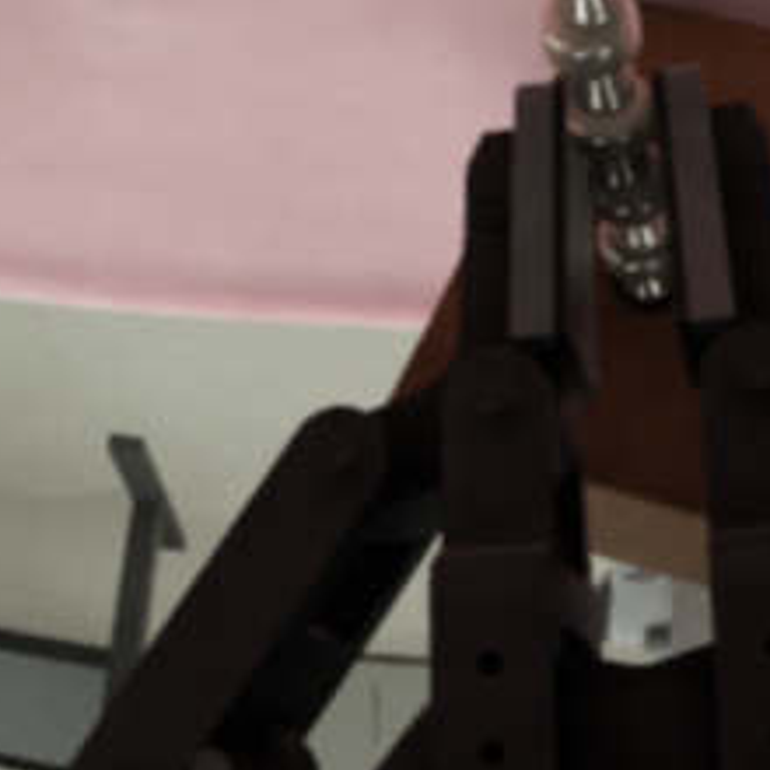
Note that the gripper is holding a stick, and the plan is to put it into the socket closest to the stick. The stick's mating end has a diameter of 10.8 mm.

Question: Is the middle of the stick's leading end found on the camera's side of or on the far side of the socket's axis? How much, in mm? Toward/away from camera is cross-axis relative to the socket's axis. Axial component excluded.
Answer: Camera's side, 4.4 mm
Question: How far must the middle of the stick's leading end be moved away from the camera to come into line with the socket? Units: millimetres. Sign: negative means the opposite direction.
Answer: +4.4
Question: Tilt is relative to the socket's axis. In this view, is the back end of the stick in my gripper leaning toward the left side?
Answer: Yes
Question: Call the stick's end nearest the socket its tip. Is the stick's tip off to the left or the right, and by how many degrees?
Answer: The right, 7°
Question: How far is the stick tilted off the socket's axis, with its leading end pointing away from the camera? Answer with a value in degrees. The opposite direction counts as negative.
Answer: +6
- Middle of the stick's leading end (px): [649, 281]
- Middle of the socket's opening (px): [652, 276]
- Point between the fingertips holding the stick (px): [621, 155]
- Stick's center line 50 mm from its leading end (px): [603, 98]
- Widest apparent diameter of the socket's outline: 84 px
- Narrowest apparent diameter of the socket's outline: 69 px
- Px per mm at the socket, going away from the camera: 5.0
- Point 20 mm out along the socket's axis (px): [654, 205]
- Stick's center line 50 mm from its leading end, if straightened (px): [656, 67]
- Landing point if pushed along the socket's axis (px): [648, 298]
